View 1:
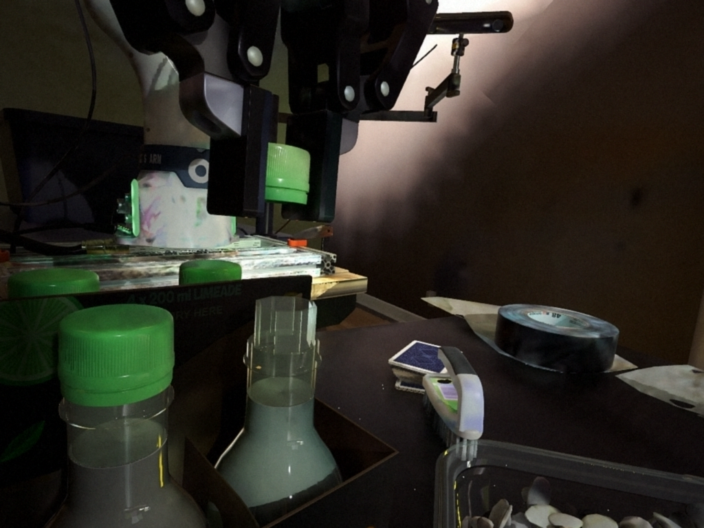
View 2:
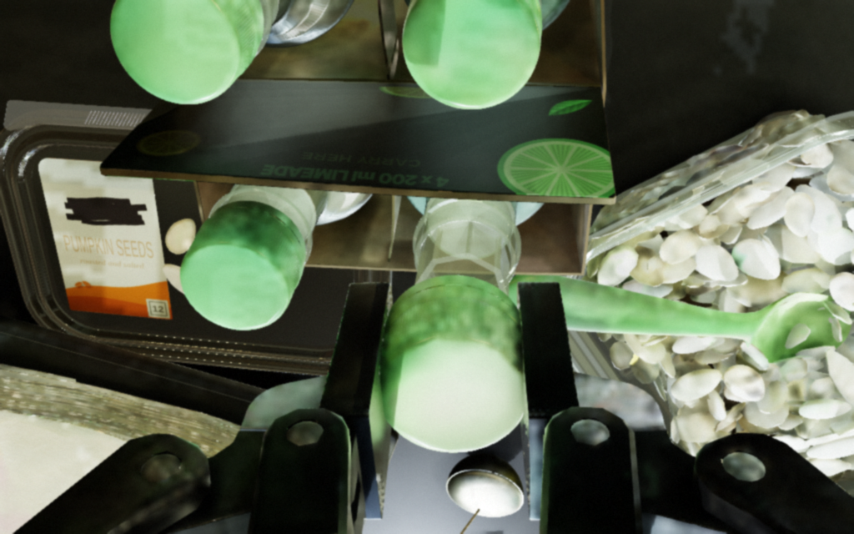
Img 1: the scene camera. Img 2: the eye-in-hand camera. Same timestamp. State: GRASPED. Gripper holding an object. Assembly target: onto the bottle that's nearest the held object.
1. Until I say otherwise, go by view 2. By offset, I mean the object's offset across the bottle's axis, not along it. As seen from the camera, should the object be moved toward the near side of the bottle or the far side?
far

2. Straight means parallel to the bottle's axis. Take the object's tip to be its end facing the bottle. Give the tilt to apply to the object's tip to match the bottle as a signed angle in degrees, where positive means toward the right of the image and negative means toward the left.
+3°

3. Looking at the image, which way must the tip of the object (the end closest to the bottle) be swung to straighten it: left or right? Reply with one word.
right

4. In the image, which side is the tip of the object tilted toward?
Left

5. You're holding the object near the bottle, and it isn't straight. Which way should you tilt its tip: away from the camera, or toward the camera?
toward
